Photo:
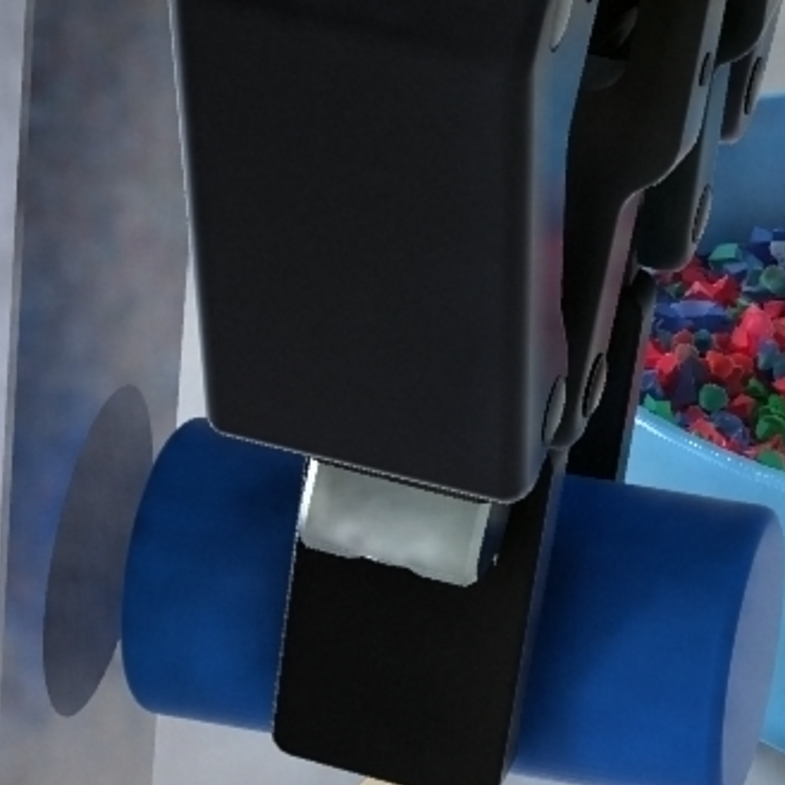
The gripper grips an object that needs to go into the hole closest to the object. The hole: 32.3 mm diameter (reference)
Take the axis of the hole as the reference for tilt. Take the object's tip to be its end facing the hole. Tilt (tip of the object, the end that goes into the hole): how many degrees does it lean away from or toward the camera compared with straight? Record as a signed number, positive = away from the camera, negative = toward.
3°
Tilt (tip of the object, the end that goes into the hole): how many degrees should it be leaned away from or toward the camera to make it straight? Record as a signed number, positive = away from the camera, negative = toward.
-3°
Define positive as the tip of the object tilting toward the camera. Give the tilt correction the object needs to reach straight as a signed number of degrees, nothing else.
3
